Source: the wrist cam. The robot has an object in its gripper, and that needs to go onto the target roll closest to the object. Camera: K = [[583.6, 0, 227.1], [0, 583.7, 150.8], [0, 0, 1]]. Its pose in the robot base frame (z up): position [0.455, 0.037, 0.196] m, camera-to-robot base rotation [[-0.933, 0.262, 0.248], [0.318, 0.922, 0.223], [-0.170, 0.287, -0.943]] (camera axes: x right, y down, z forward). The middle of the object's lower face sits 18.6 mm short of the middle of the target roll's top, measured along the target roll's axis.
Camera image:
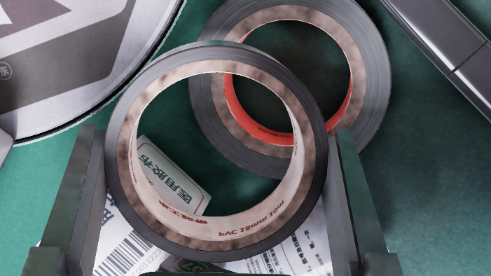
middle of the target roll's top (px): (286, 84)
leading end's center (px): (215, 142)
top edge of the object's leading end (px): (214, 39)
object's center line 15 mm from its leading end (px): (216, 156)
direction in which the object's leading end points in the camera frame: [-0.04, -0.26, 0.97]

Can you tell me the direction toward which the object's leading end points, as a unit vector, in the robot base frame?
[0.21, -0.04, -0.98]

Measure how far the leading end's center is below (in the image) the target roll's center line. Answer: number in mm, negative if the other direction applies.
14.4

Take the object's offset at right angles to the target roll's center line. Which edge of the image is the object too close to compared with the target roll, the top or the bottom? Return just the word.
bottom

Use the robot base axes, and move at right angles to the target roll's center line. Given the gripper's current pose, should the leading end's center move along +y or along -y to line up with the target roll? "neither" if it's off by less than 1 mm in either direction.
-y

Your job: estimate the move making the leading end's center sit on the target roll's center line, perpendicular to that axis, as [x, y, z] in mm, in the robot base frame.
[-22.6, -7.5, 0.0]

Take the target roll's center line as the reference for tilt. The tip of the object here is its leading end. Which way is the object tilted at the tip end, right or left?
Left

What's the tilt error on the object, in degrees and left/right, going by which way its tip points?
12° left

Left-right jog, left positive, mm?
-19.0 mm

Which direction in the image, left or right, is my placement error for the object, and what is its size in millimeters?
Left, 19.0 mm

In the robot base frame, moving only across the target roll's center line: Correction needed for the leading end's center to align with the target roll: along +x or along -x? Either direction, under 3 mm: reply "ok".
-x
